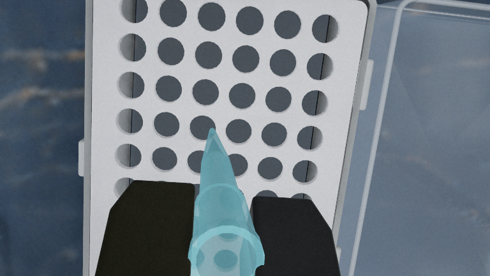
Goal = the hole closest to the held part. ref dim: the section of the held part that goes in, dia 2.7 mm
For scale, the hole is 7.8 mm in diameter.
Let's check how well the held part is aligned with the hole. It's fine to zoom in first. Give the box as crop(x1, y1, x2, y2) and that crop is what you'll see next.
crop(160, 80, 260, 180)
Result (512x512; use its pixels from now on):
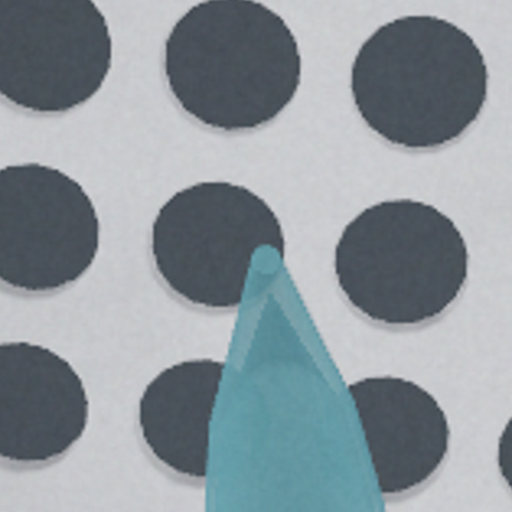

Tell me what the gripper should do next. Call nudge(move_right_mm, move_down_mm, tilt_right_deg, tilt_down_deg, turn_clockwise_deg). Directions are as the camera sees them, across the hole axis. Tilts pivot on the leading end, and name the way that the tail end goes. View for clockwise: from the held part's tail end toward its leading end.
nudge(-3.2, 0.9, -5, 0, 0)
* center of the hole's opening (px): [216, 249]
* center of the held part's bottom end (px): [266, 259]
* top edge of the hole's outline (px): [214, 182]
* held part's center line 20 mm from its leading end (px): [277, 358]
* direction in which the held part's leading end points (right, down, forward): [-0.10, -0.24, 0.97]

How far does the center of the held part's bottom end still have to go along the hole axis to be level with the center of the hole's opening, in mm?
Unclear when looking along the axis: roughly 0 to 13 mm. A look from the side would settle it.
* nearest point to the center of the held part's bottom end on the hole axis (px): [207, 275]
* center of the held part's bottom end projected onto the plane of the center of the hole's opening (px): [272, 234]
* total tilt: 5 deg
